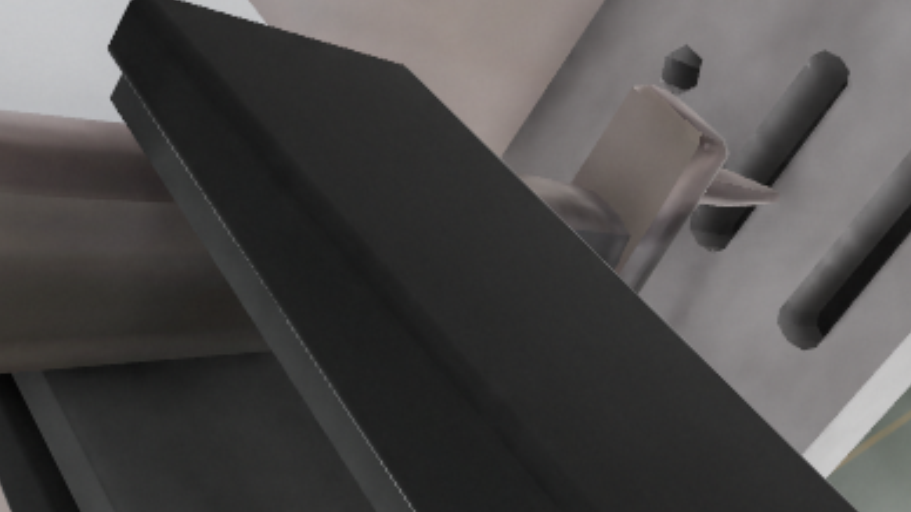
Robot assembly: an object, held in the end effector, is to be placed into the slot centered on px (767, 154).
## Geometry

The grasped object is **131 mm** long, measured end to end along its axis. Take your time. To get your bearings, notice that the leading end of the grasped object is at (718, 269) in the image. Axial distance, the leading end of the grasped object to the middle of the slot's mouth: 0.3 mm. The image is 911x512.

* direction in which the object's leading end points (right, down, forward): [0.49, -0.02, 0.87]
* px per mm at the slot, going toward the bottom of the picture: 7.9
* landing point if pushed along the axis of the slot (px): (719, 269)
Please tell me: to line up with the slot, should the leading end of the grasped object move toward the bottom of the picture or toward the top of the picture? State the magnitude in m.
0.0158 m up
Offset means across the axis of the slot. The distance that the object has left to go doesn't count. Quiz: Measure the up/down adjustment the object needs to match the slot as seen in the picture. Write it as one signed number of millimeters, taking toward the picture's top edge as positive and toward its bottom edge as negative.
+15.8 mm
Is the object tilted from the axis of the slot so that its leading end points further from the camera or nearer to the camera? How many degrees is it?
5° further
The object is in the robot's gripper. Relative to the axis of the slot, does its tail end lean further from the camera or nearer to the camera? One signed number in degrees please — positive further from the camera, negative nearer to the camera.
-5
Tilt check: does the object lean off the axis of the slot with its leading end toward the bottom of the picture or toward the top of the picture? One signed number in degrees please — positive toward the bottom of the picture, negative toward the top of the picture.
-3
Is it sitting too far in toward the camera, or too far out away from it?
Too far out away from it
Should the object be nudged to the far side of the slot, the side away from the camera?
No
